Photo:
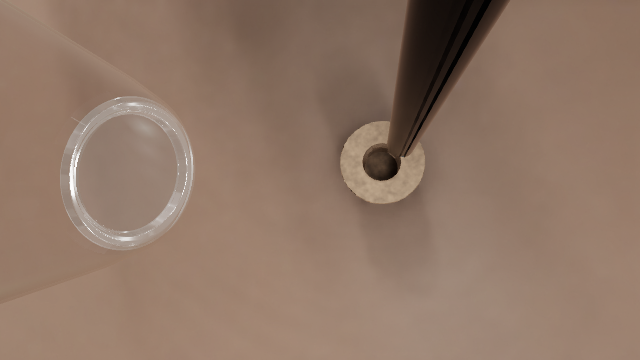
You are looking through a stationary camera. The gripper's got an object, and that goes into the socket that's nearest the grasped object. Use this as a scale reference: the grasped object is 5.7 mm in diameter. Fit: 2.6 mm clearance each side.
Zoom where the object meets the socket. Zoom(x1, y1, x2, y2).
zoom(340, 100, 440, 200)
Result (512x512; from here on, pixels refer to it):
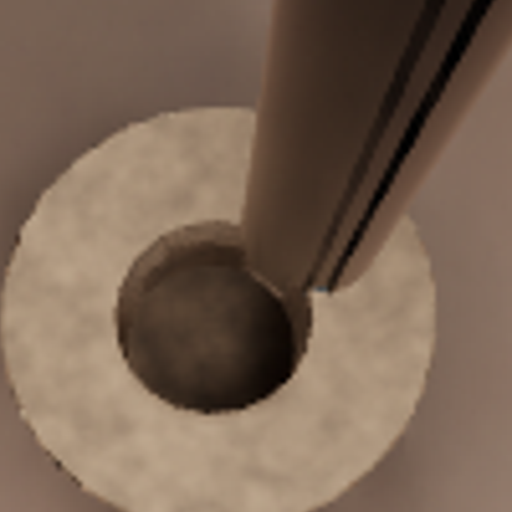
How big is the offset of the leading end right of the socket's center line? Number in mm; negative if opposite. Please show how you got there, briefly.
Leading end at (311, 228), socket at (212, 317)
Gap along the axis ≈ 23.0 mm
Pushed straight in, it lands at (281, 302)
Its miss has a component of 69.3 px right
Scale that way ≈ 18.09 px/mm
Offset = 69.3 / 18.09 = 3.8 mm
So: +3.8
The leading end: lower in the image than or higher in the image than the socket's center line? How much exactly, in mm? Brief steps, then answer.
Leading end at (311, 228), socket at (212, 317)
Gap along the axis ≈ 23.0 mm
Pushed straight in, it lands at (281, 302)
Its miss has a component of 12.8 px up in the image
Scale that way ≈ 17.54 px/mm
Offset = 12.8 / 17.54 = 0.7 mm
So: higher, 0.7 mm
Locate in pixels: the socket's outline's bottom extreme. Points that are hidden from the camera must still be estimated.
(214, 414)
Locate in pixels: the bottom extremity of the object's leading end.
(312, 297)
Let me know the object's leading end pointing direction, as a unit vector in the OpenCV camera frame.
[0.19, 0.08, 0.98]
